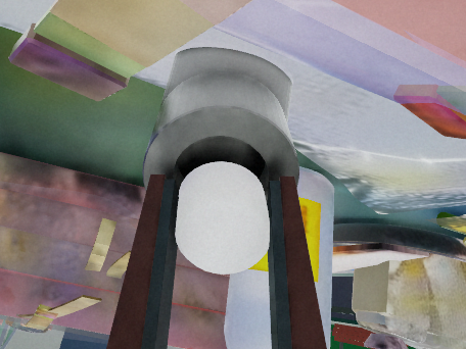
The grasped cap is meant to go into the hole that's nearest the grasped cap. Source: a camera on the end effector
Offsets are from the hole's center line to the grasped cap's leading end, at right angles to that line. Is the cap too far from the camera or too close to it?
Too far from the camera, by 6.8 mm.
